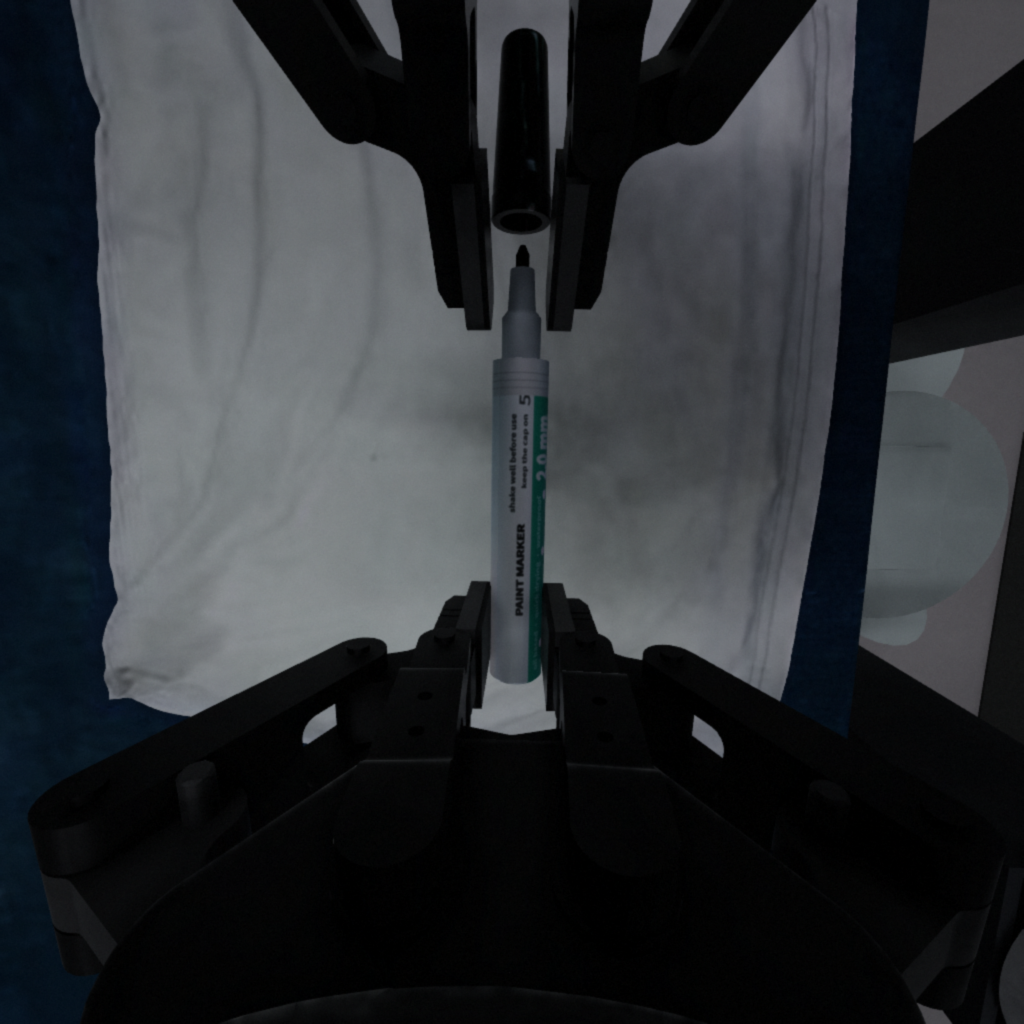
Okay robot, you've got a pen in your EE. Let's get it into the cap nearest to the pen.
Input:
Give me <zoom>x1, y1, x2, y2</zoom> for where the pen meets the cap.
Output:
<zoom>450, 190, 610, 350</zoom>
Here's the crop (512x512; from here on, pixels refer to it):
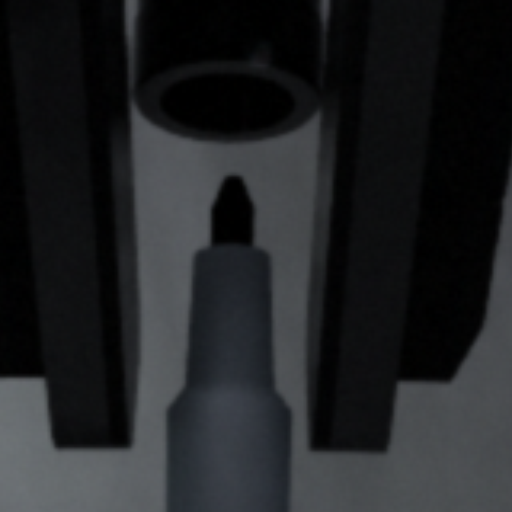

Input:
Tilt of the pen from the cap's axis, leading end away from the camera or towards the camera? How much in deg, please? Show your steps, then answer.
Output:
If it were straight, the pen would be seen about 69° from end-on
It's seen about 70° from end-on
Its back end leans 70 - 69 = 1° away from the camera, so its leading end points towards the camera
Answer: Towards, 1°

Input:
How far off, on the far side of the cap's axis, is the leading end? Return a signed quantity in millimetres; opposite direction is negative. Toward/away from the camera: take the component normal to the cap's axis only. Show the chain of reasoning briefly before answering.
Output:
Leading end at [233, 177], cap at [227, 103]
Gap along the axis ≈ 5.3 mm
Pushed straight in, it lands at [234, 113]
Its miss has a component of 9.0 px away from the camera
Scale that way ≈ 5.17 px/mm
Offset = 9.0 / 5.17 = 1.7 mm
Answer: 1.7
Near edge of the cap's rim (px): [227, 72]
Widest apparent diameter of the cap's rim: 134 px
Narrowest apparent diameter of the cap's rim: 60 px
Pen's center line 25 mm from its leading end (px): [228, 475]
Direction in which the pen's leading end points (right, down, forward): [0.02, -0.99, -0.15]
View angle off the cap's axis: 67°
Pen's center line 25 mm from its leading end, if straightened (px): [227, 474]
